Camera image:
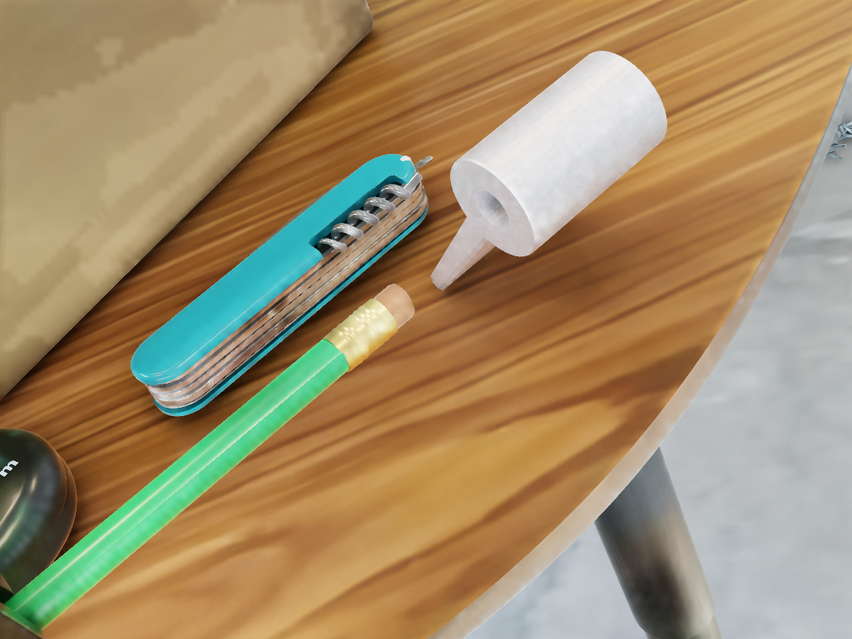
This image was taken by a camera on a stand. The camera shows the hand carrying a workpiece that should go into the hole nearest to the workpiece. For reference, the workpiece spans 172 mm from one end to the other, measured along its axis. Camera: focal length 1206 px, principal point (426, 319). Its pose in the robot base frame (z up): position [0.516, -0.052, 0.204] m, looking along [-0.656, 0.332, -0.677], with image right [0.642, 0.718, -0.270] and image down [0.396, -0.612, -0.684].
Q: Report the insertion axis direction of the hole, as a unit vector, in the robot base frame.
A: [0.00, 1.00, 0.00]
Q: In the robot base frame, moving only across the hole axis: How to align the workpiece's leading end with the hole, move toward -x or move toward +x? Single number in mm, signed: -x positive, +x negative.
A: -0.2
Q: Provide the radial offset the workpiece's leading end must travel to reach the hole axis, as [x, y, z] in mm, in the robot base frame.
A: [0.2, 0.0, 3.7]
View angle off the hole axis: 65 degrees
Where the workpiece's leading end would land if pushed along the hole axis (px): (494, 221)
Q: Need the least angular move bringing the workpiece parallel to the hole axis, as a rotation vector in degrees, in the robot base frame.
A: [-1, 0, 1]
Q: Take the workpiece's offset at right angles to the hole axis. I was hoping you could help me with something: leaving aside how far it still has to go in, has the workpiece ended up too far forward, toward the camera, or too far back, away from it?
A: back
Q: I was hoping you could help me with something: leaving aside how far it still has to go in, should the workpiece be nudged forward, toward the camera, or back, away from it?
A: forward
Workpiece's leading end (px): (405, 297)
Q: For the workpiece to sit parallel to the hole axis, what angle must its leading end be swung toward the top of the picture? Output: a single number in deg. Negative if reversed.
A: 0
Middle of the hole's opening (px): (491, 209)
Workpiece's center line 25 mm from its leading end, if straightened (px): (314, 372)
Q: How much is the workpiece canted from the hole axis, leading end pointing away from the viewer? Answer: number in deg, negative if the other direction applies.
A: -1
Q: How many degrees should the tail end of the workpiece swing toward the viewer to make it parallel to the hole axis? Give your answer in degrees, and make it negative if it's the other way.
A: 1
